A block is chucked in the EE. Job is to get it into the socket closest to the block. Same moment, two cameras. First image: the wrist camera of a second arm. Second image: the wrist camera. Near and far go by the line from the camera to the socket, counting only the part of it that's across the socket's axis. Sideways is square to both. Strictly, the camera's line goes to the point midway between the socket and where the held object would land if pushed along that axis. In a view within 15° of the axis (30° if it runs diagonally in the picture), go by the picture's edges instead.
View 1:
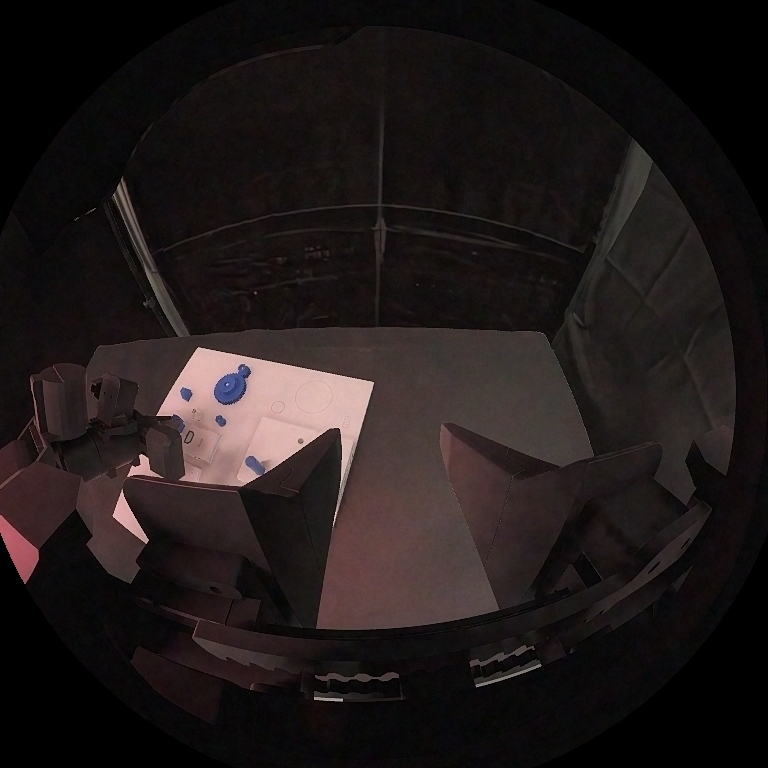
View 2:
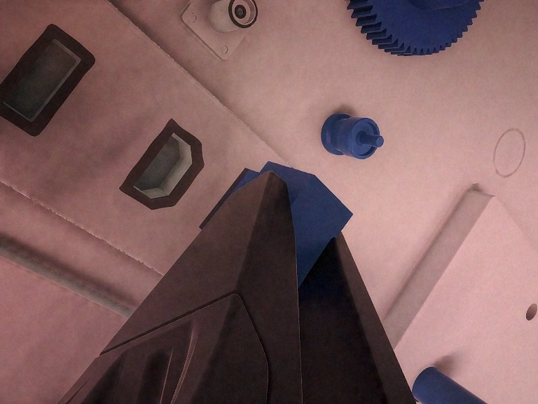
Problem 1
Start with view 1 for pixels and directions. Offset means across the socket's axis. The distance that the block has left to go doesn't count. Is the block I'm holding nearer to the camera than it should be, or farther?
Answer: It's nearer than it should be.
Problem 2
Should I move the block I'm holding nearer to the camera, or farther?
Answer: I should move it farther.
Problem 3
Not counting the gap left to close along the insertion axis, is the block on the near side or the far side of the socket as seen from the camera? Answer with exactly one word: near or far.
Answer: near
